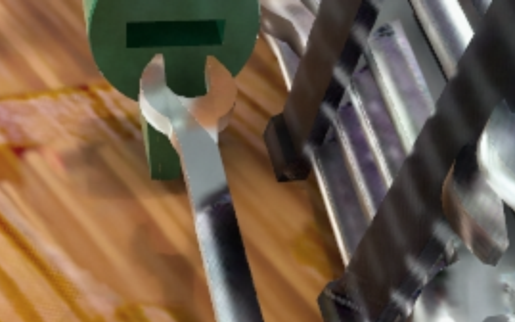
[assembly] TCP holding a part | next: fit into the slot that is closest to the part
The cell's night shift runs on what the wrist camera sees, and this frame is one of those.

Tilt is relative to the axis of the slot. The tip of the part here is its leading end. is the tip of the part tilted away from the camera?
no

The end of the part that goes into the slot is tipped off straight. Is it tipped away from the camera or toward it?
toward
